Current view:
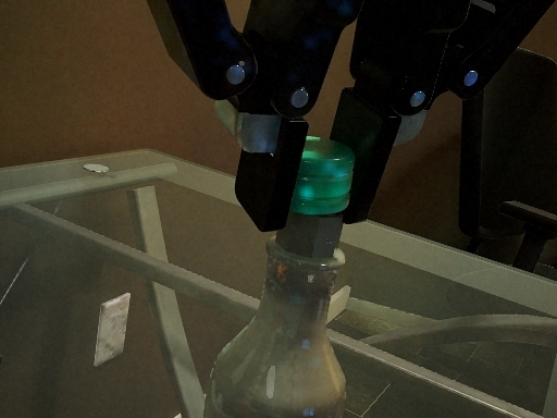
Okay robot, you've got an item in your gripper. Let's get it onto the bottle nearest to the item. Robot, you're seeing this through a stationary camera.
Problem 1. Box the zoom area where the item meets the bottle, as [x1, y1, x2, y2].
[210, 100, 370, 260]
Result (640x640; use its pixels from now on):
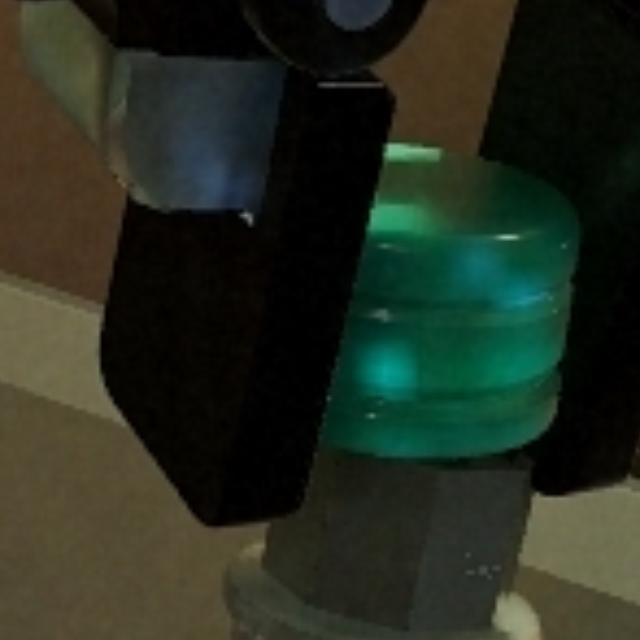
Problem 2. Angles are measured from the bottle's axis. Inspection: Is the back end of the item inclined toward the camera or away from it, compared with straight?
The back end is inclined 5° toward the camera.
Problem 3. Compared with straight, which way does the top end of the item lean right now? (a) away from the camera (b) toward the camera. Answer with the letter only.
b
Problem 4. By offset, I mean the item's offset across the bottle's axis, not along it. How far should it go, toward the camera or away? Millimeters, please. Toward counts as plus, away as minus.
-6 mm
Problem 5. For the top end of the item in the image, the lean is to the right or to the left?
left
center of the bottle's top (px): (418, 427)
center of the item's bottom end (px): (387, 396)
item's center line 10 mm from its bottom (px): (403, 274)
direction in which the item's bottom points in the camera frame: [-0.11, 0.92, 0.37]
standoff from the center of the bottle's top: 0.4 cm
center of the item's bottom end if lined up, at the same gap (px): (427, 384)
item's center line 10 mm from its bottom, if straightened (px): (412, 272)
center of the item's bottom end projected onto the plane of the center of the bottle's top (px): (378, 440)
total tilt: 6°
